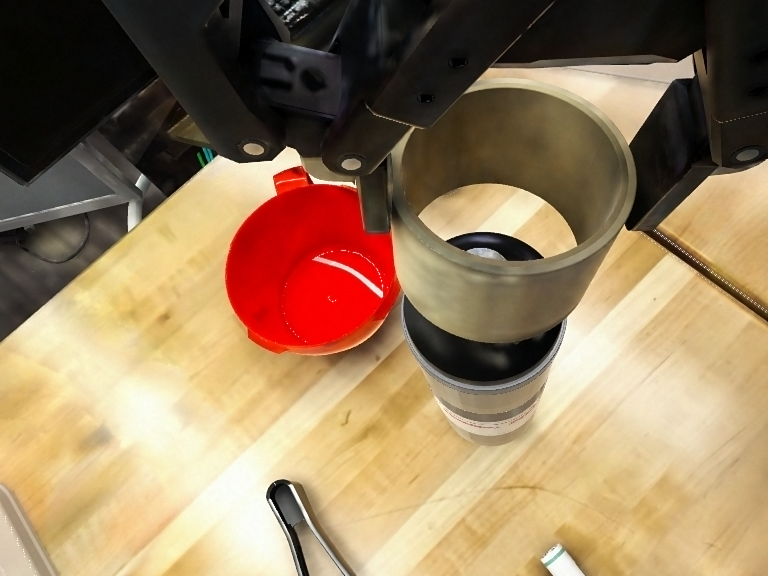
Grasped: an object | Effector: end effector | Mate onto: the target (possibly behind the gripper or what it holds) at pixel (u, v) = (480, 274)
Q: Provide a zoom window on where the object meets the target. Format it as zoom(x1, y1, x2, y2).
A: zoom(330, 120, 640, 430)
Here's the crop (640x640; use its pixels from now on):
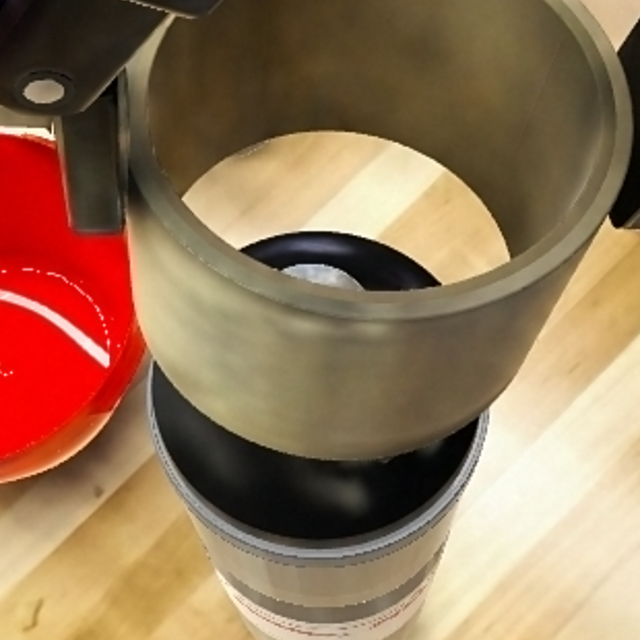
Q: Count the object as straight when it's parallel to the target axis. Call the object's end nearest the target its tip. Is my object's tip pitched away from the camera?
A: No.
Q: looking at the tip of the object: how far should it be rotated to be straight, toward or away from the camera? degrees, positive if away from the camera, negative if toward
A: +6°
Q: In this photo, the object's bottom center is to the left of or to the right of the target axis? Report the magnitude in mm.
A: right, 4.0 mm
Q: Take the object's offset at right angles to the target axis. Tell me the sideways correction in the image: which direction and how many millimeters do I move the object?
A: Left, 4.0 mm
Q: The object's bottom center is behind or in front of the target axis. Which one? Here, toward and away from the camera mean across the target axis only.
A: in front
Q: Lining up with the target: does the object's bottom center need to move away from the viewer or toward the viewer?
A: away
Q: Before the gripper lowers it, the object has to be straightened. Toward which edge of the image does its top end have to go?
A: Left
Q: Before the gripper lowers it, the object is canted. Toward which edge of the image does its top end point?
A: Right
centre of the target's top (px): x=309, y=319
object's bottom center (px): x=332, y=274
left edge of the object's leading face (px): x=131, y=273
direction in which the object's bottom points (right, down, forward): [0.07, 0.44, 0.89]
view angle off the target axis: 22°
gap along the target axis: 27.2 mm
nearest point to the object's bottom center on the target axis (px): x=306, y=256
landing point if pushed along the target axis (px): x=332, y=336
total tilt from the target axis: 8°
